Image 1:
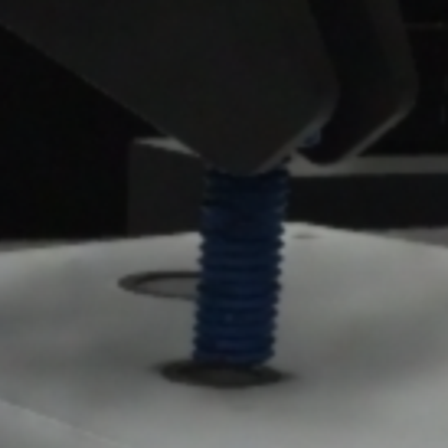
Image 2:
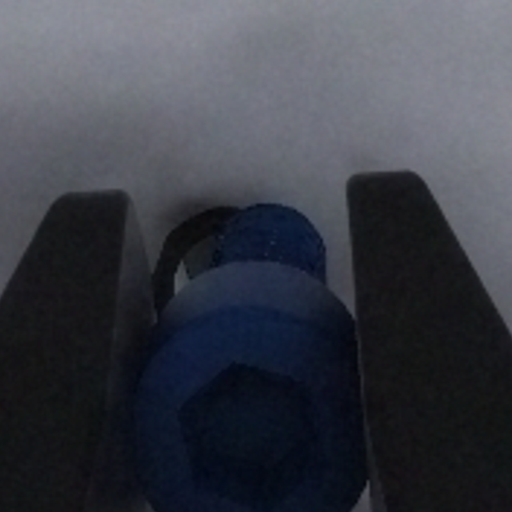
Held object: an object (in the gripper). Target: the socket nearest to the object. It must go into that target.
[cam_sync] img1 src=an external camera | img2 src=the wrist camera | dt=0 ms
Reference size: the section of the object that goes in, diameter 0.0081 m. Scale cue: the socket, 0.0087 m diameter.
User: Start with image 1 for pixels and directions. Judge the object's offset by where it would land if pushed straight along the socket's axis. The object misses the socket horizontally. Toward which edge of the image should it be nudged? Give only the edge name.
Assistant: left

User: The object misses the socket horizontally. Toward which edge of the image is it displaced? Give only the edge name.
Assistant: right

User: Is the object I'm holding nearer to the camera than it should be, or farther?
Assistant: It's nearer than it should be.

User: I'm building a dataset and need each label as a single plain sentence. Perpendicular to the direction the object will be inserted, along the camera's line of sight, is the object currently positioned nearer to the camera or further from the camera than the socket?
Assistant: It is positioned nearer to the camera.
